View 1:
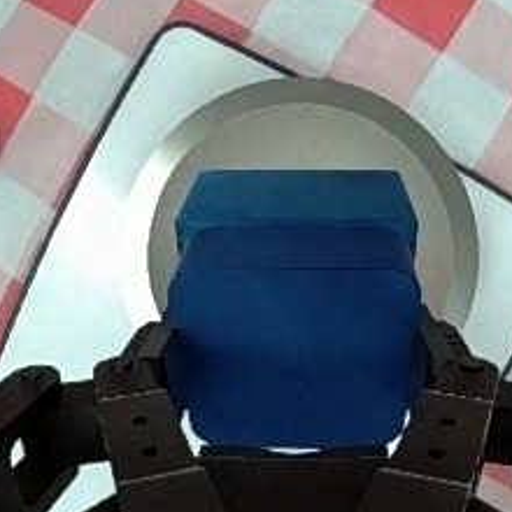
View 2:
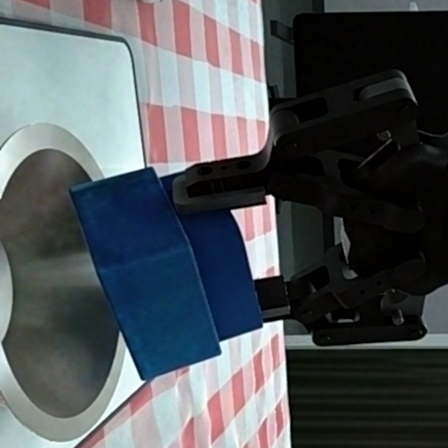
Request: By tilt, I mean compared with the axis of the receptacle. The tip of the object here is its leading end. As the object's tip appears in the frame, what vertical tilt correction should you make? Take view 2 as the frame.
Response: Tip tilted up
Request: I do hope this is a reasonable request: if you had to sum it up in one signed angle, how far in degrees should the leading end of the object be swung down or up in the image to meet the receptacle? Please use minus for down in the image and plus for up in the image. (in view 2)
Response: +17.5°
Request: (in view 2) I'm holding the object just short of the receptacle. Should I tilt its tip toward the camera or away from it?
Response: Away from the camera.
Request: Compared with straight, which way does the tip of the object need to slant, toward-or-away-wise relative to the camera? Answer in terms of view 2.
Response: Away from the camera
